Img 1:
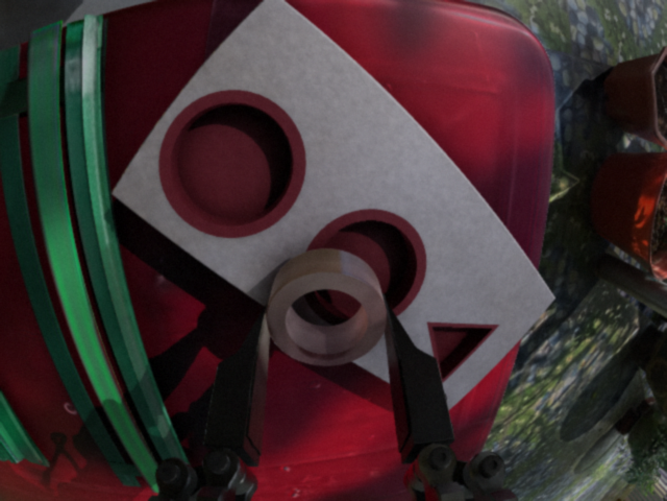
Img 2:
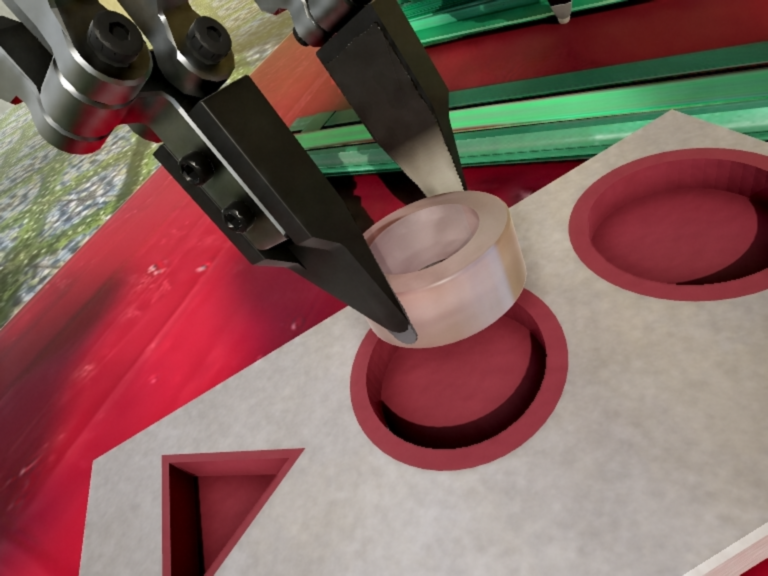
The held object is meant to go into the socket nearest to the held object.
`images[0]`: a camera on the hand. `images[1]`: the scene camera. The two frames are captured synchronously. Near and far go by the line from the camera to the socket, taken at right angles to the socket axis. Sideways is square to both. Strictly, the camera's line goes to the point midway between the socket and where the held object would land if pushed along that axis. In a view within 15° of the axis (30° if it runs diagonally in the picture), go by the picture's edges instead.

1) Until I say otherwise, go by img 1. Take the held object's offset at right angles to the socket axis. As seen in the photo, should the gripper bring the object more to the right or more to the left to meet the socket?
It should bring it more to the right.
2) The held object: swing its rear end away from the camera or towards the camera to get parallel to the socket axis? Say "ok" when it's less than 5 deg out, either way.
ok
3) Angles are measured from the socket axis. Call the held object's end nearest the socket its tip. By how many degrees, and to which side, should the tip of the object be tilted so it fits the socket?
11° to the left
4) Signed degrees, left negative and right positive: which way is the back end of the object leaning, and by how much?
-11°
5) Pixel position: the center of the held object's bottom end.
[326, 297]
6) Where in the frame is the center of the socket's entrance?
[366, 273]
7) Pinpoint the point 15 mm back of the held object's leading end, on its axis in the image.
[326, 321]
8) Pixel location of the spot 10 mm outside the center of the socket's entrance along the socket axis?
[373, 284]
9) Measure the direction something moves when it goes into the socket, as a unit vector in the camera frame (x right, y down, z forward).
[-0.19, -0.34, 0.92]
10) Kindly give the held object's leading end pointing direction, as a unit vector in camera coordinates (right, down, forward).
[-0.02, -0.44, 0.90]
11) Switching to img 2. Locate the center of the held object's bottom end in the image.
[443, 289]
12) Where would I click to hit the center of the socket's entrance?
[450, 359]
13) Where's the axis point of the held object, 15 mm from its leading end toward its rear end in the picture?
[423, 242]
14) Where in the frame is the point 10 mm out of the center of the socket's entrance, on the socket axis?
[437, 335]
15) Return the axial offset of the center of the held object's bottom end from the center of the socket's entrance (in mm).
4.7 mm
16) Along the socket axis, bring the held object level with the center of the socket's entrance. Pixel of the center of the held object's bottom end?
[448, 300]
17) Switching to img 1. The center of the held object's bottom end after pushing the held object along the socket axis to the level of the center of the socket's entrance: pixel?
[324, 291]
